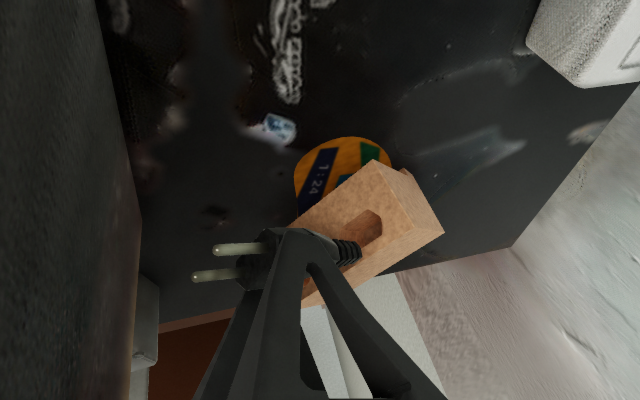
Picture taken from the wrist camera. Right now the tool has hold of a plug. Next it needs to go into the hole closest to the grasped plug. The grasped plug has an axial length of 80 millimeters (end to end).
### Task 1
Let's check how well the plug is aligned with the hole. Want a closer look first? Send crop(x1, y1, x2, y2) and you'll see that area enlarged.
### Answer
crop(170, 100, 430, 360)
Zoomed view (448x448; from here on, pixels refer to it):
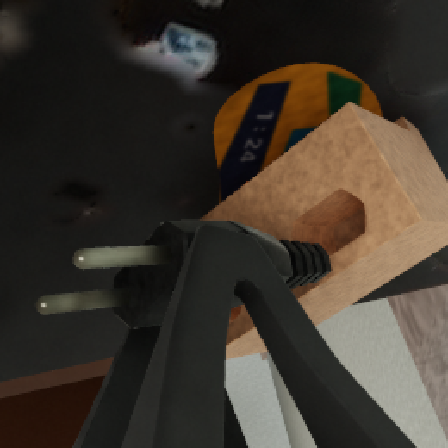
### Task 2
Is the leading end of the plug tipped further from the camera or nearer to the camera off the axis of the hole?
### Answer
nearer
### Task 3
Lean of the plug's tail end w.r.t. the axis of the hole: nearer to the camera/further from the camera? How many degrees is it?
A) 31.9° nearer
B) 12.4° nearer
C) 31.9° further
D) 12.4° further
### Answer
D
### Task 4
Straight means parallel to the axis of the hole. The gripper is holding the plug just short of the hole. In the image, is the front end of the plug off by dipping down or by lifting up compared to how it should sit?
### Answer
up
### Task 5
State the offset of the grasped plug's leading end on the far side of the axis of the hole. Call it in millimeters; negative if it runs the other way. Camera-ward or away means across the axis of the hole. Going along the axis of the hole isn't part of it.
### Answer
2.1
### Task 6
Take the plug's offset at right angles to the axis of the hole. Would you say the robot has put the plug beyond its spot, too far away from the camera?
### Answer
Yes
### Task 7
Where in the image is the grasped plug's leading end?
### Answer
(317, 262)
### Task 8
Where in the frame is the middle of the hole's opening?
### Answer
(327, 226)
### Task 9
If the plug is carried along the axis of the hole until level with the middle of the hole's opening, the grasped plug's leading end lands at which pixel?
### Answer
(319, 262)
